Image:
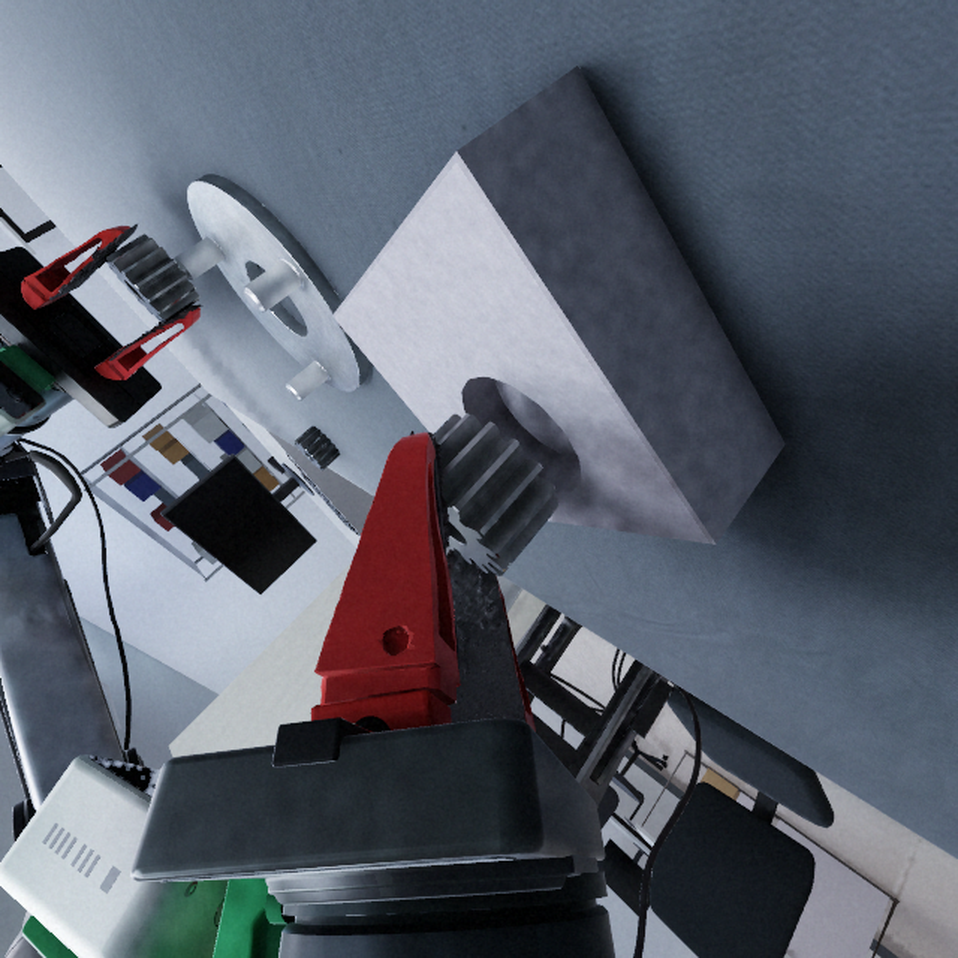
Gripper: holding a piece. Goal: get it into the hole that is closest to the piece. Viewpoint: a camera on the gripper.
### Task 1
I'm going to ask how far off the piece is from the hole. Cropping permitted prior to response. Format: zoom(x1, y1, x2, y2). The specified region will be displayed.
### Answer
zoom(400, 320, 640, 560)
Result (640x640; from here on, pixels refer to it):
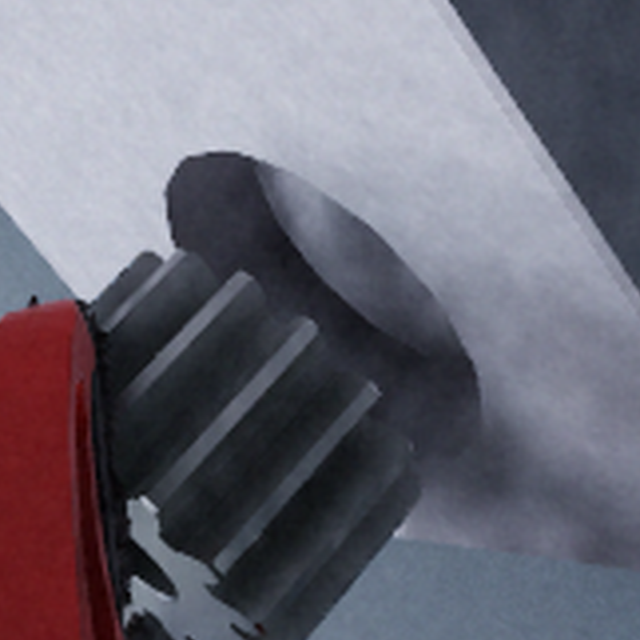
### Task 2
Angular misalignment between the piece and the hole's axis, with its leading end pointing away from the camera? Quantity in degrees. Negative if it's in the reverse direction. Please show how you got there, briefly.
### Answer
Leading end at [271, 388]
20 mm back along its center line: [156, 515]
If it were straight, that would be at [154, 512]
The difference has a component of 0.5 px further from the camera
At about 2.39 px/mm, that's 0.5 / 2.39 = 0.2 mm
Its back end leans asin(0.2 / 20) = 1° that way, so its leading end points nearer to the camera
=> -1
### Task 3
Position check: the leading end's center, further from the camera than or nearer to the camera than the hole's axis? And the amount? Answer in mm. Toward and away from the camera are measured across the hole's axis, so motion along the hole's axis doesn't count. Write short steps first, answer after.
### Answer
Leading end at [271, 388], hole at [315, 314]
Gap along the axis ≈ 8.3 mm
Pushed straight in, it lands at [316, 340]
Its miss has a component of 17.3 px further from the camera
Scale that way ≈ 3.77 px/mm
Offset = 17.3 / 3.77 = 4.6 mm
=> 4.6 mm further
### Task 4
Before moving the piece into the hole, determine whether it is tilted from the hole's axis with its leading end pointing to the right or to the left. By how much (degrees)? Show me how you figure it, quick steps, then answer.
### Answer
Leading end at [271, 388]
20 mm back along its center line: [156, 515]
If it were straight, that would be at [154, 512]
The difference has a component of 3.4 px to the right
At about 9.2 px/mm, that's 3.4 / 9.2 = 0.4 mm
Its back end leans asin(0.4 / 20) = 1° that way, so its leading end points to the left
=> 1 degree left
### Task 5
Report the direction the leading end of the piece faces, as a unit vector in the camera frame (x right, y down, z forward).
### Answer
[0.64, -0.70, 0.32]
